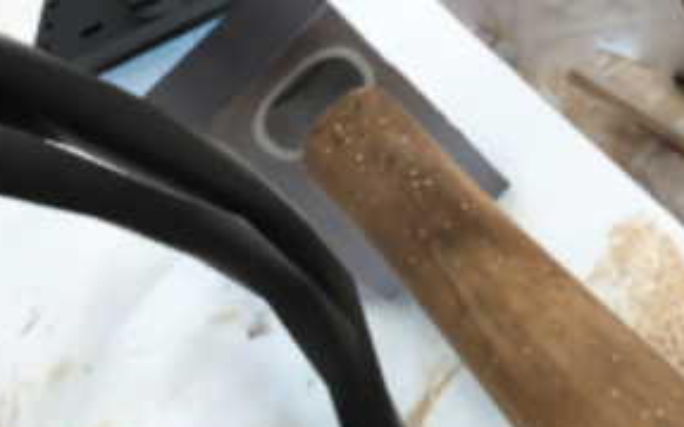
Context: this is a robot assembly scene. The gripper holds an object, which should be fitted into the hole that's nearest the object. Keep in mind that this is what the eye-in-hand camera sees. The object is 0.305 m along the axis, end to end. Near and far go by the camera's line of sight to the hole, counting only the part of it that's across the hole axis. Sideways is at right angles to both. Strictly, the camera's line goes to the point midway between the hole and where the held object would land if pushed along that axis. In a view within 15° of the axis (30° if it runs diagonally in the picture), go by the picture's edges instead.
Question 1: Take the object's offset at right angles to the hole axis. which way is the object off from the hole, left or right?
right

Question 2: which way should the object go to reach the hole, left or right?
left

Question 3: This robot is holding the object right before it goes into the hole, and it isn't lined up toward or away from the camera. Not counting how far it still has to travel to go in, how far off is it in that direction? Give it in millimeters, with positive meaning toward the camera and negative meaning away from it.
+2 mm

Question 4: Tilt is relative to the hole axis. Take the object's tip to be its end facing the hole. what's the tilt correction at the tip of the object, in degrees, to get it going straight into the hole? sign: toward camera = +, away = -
+8°

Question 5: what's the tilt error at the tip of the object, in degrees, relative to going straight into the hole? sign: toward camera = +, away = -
-8°

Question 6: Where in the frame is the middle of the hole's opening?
(315, 104)

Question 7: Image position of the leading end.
(343, 130)

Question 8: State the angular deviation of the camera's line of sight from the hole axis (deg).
42°

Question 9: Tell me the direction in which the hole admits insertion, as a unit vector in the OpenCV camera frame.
[-0.47, -0.49, 0.73]

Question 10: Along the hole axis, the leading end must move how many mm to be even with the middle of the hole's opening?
17 mm

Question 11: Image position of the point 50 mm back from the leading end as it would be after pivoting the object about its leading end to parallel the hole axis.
(435, 247)

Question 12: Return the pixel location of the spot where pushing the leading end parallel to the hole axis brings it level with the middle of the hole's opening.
(316, 97)

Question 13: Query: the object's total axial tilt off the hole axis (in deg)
8°
